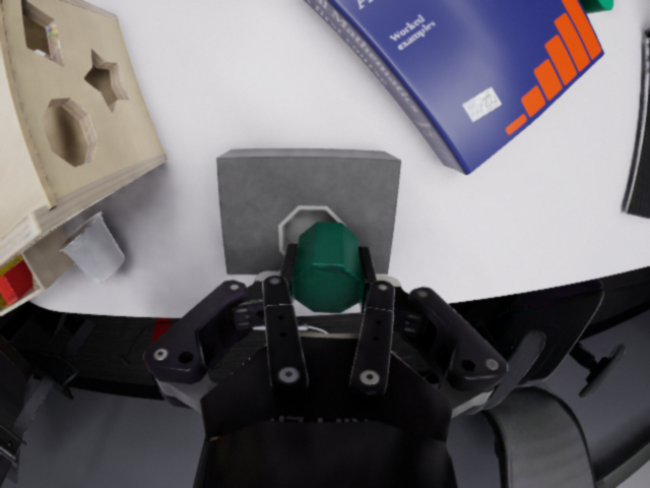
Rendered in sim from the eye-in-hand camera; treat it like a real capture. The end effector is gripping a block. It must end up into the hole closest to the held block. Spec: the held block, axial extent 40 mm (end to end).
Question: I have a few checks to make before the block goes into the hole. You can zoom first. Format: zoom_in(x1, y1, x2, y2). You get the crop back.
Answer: zoom_in(250, 190, 390, 330)
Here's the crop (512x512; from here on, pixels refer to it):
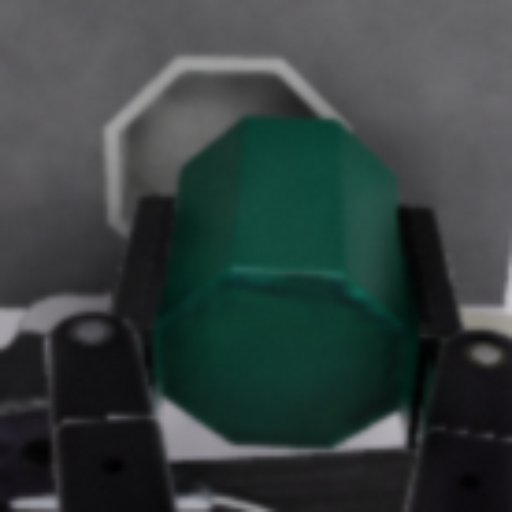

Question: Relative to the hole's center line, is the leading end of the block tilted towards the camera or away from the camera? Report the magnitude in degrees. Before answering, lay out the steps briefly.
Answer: If it were straight, the block would be seen about 25° from end-on
It's seen about 37° from end-on
Its rear end leans 37 - 25 = 12° away from the camera, so its leading end points towards the camera
Final answer: 12 deg towards

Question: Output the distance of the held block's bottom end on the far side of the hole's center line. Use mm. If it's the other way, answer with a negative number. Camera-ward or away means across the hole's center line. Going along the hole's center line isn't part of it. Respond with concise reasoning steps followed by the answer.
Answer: Leading end at [287, 206], hole at [227, 175]
Gap along the axis ≈ 7.2 mm
Pushed straight in, it lands at [283, 189]
Its miss has a component of 21.0 px away from the camera
Scale that way ≈ 5.13 px/mm
Offset = 21.0 / 5.13 = 4.1 mm
Final answer: +4.1
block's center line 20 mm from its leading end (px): [284, 282]
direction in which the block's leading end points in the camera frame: [0.03, -0.60, 0.80]
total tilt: 13 deg
